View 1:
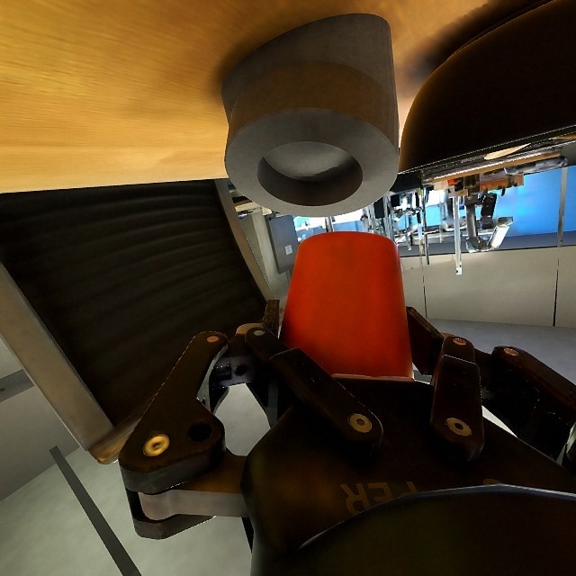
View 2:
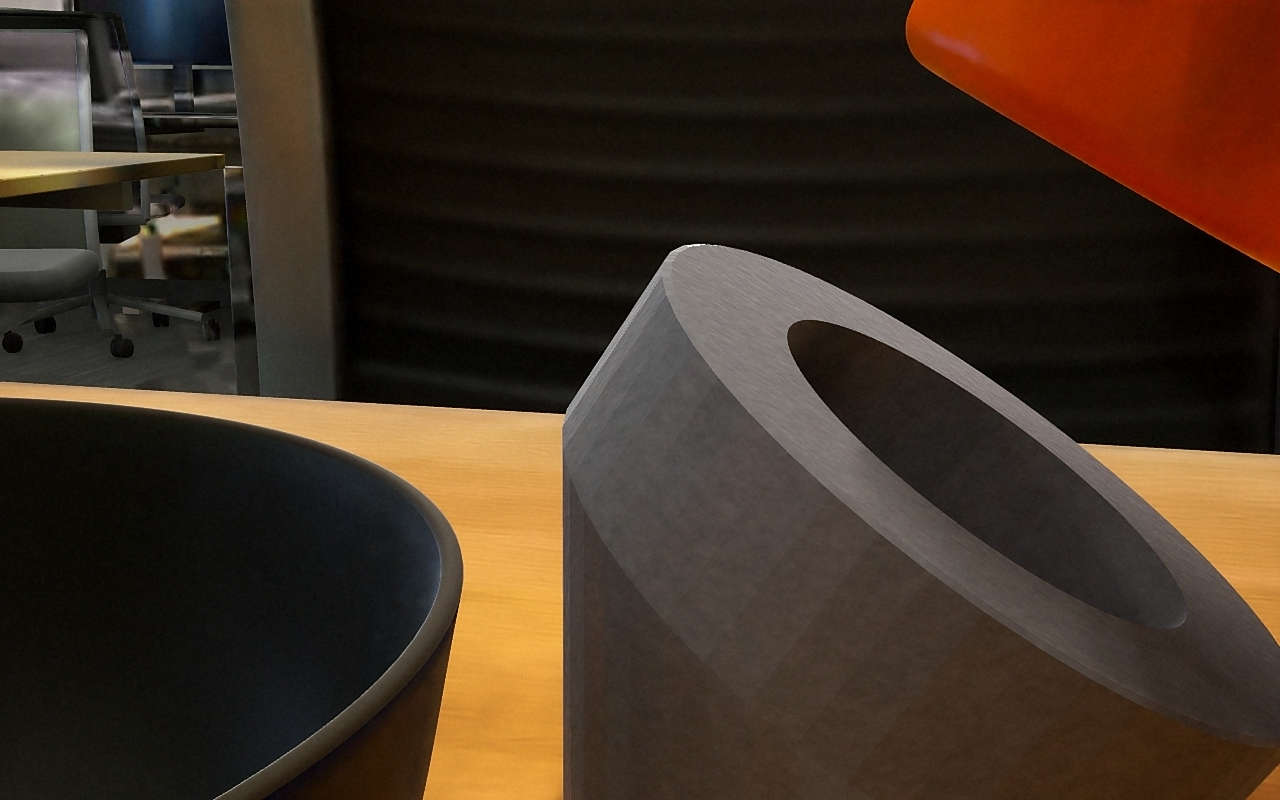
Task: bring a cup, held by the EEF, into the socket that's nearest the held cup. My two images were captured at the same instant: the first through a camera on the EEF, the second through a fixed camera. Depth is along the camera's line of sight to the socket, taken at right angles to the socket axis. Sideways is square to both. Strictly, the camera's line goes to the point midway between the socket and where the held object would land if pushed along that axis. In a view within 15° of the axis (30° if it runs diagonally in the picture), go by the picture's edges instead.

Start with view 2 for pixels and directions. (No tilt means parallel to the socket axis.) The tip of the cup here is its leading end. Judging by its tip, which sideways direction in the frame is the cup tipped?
Right
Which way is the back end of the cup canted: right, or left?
It's canted left.
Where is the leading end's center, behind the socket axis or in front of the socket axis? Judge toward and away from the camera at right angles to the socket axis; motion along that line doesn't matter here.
In front
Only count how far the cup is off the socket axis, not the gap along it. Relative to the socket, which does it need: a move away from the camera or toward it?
away
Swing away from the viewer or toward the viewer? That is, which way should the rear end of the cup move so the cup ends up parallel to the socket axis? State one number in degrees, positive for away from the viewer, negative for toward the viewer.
-2
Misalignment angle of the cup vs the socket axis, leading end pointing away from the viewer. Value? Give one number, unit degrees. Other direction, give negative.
-2
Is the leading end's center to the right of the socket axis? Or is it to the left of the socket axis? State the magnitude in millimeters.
10.7 mm left
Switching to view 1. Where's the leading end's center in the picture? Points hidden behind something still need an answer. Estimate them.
(346, 244)
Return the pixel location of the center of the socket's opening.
(308, 180)
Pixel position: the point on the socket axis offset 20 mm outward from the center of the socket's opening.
(306, 209)
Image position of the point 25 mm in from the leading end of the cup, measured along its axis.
(344, 286)
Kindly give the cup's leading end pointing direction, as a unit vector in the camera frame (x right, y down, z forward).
[0.08, -0.99, 0.11]
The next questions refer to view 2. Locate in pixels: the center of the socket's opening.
(985, 463)
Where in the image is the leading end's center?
(1102, 169)
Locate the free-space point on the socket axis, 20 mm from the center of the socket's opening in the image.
(1076, 347)
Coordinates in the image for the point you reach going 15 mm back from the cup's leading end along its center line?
(1177, 53)
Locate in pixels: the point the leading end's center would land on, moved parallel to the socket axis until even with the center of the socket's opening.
(892, 448)
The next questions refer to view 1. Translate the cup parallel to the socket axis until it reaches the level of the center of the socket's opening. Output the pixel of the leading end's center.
(350, 181)
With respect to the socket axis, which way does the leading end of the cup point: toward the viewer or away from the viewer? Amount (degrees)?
5° toward
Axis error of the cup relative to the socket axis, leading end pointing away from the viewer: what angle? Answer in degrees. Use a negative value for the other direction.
-5
